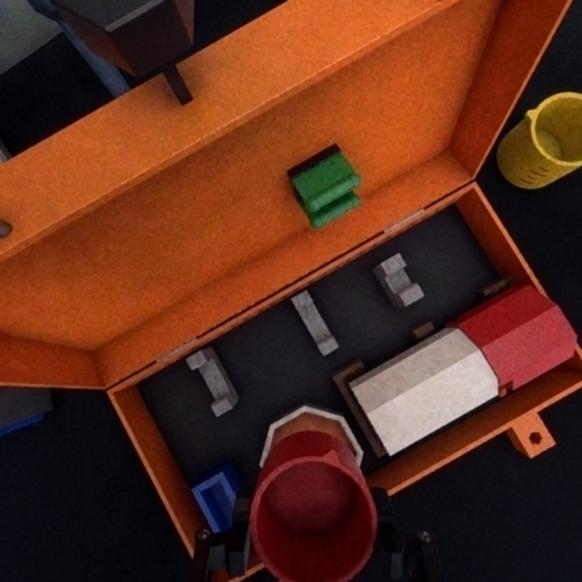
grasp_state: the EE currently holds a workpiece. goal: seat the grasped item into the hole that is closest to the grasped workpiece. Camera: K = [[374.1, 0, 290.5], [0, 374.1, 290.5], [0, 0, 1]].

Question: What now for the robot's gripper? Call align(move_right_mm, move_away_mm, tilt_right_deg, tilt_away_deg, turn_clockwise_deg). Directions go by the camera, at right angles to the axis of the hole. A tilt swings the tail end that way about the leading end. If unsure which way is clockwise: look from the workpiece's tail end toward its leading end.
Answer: align(0.8, 6.2, -1, 2, 0)
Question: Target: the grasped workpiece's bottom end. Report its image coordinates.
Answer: (310, 482)
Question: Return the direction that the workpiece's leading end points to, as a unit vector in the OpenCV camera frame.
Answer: [0.03, 0.10, 1.00]
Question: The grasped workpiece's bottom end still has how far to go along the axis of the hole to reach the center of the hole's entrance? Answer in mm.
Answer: 50.8 mm
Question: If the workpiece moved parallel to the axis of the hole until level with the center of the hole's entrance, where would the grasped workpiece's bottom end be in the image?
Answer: (309, 449)
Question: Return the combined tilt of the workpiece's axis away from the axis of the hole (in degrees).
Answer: 2°
